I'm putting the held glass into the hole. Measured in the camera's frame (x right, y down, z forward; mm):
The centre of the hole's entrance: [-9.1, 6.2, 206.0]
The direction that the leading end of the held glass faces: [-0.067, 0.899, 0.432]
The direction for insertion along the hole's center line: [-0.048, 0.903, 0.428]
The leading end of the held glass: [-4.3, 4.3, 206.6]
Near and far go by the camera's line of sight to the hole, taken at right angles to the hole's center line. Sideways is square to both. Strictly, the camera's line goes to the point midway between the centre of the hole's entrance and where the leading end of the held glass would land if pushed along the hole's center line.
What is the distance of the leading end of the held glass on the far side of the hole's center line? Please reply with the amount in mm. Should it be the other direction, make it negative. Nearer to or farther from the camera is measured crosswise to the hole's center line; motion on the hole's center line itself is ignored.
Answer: 1
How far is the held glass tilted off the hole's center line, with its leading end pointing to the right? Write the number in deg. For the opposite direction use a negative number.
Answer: -1
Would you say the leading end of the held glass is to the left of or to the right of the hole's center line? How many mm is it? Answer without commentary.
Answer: 5 mm right
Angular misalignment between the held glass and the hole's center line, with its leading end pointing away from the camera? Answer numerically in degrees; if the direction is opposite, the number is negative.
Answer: 0
